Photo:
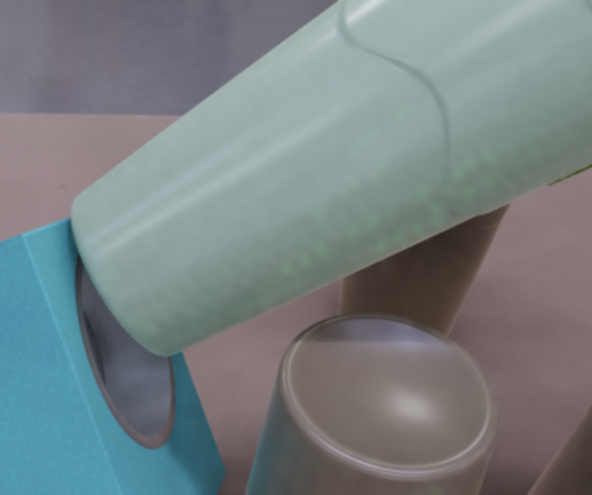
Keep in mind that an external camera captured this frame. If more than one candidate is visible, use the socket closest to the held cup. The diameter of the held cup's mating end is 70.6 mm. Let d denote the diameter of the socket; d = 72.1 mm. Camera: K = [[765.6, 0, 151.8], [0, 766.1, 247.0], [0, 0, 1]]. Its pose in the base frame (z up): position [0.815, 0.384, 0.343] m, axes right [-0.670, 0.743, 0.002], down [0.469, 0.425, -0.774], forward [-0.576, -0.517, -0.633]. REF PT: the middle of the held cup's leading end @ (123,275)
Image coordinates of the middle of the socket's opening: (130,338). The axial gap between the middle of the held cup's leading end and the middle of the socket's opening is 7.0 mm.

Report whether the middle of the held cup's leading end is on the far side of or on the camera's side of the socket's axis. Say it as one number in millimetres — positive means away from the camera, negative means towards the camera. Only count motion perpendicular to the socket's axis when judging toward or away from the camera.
-5.3
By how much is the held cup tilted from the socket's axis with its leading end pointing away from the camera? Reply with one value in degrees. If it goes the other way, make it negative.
-1
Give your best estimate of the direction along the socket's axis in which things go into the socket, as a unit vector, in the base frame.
[0.57, -0.70, -0.43]
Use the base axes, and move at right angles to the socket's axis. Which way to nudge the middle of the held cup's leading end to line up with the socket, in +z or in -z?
-z
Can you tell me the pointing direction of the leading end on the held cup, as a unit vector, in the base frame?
[0.63, -0.54, -0.55]
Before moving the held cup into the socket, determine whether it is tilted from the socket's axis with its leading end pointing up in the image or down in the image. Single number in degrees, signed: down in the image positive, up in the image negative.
+11
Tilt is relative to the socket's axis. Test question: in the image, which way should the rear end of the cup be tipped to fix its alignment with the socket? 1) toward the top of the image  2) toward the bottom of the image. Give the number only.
2
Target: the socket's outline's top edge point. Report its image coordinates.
(100,245)
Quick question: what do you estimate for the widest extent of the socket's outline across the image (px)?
198 px
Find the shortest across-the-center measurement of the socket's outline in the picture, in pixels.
72 px
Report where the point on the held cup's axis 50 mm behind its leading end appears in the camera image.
(242,205)
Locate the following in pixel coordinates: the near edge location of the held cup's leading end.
(89,281)
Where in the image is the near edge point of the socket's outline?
(92,354)
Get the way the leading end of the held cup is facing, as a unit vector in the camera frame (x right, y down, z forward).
[-0.83, 0.49, 0.27]
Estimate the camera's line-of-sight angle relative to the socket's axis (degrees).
69°
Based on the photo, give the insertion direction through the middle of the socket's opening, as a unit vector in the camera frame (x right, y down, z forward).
[-0.90, 0.31, 0.30]
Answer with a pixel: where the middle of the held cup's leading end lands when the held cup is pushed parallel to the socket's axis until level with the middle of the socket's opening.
(106,281)
